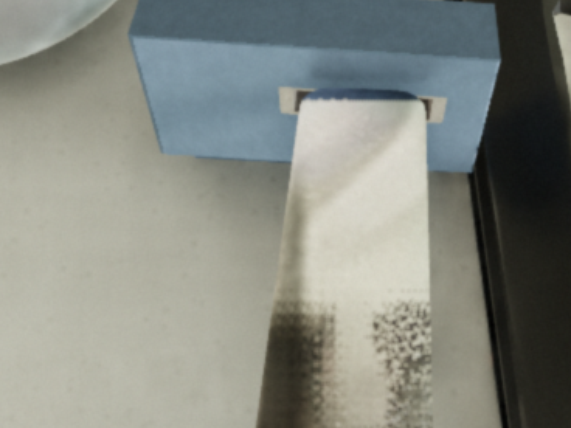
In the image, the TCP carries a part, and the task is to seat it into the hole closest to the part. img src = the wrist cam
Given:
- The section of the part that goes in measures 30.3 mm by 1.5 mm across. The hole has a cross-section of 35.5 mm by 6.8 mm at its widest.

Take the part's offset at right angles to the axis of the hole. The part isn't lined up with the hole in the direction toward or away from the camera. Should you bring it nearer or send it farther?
Farther
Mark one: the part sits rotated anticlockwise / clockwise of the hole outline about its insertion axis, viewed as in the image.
anticlockwise
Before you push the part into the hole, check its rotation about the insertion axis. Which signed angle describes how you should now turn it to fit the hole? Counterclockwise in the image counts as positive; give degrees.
-2.0°
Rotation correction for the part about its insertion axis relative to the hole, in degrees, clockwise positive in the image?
+2.0
